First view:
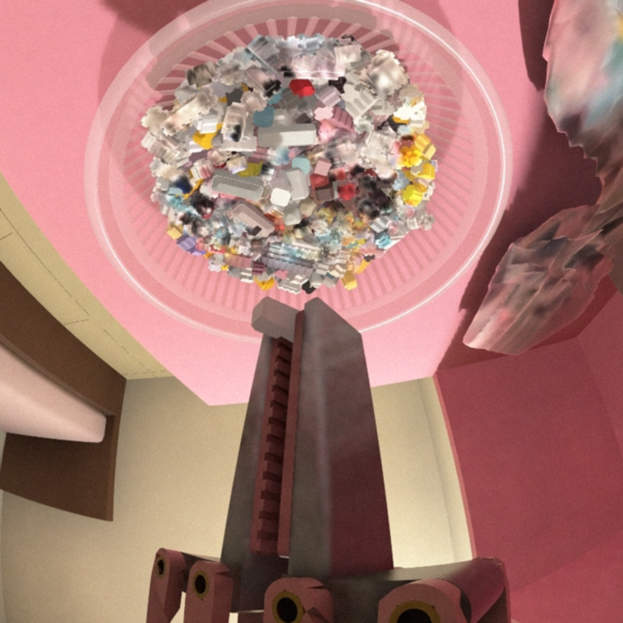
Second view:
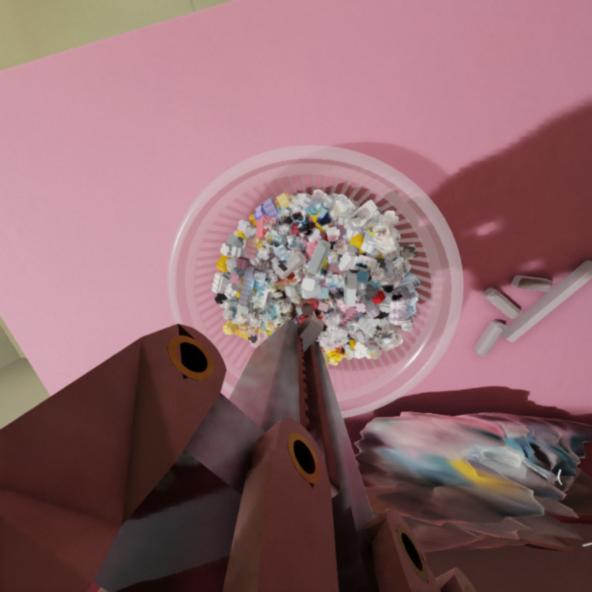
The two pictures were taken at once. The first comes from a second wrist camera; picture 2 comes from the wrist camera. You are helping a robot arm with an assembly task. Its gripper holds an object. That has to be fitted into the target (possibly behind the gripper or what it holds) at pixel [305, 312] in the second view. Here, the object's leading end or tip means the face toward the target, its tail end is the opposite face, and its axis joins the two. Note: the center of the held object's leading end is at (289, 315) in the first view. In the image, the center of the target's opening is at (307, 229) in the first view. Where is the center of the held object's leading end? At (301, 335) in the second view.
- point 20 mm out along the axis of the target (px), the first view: (312, 270)
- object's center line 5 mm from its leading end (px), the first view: (289, 330)
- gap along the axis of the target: 37.4 mm
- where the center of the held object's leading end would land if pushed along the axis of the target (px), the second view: (307, 299)
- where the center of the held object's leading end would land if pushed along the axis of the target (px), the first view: (284, 227)

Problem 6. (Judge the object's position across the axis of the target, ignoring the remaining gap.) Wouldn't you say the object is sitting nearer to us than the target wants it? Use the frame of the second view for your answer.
Yes

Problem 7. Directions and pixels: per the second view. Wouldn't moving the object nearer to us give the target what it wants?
No
